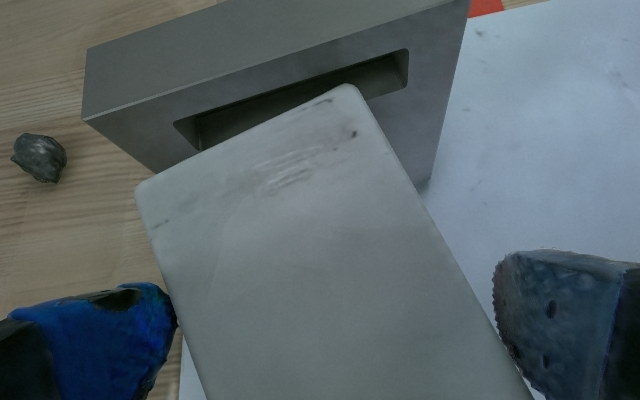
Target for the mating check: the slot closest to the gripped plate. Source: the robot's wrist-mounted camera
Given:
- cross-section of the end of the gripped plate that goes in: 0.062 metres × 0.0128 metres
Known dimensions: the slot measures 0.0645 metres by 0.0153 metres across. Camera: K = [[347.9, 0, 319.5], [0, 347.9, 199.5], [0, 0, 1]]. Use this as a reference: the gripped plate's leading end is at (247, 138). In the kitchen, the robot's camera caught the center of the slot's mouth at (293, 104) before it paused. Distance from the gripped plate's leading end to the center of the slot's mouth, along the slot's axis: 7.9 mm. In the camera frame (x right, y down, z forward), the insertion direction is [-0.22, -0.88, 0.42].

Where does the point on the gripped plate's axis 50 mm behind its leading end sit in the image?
(330, 318)
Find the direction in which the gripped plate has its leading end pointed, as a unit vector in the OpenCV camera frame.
[-0.43, -0.87, 0.22]
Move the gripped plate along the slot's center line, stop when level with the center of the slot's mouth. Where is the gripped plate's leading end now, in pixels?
(243, 115)
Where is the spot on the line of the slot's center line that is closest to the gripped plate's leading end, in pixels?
(299, 126)
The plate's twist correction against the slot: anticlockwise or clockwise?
The twist correction is anticlockwise.
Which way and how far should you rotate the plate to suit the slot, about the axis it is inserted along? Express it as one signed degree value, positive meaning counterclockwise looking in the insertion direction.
+3°
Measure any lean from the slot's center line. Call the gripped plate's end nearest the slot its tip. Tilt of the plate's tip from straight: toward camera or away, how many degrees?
Toward, 10°
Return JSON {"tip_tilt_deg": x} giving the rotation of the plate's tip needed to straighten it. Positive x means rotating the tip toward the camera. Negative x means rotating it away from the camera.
{"tip_tilt_deg": -10}
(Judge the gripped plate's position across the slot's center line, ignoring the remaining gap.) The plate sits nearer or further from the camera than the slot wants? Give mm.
Further, 1.1 mm.
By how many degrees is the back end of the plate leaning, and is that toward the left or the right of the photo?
13°, toward the right.
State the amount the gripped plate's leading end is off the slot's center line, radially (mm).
14.0 mm
